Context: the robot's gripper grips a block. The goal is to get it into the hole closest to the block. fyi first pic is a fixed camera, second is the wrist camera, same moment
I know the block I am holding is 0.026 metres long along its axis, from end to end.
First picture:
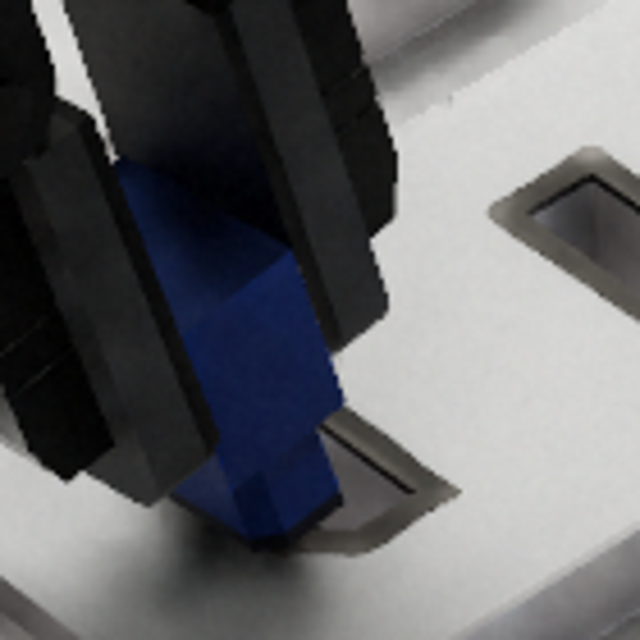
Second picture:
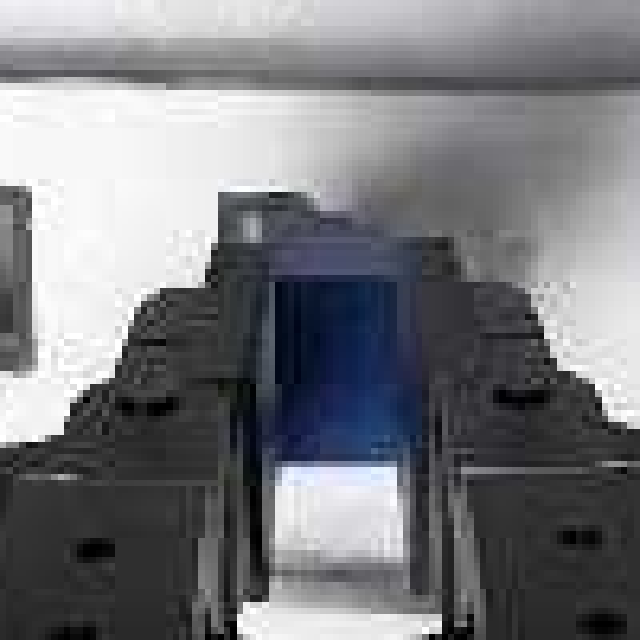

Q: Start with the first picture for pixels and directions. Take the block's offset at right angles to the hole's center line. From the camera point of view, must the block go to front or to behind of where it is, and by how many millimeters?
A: To behind, 6.2 mm

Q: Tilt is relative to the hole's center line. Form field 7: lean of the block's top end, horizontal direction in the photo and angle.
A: Left, 13.2°

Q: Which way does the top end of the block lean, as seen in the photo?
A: Left

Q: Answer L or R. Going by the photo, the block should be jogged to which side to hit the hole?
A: R

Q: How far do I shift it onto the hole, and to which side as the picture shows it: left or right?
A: 3.8 mm to the right
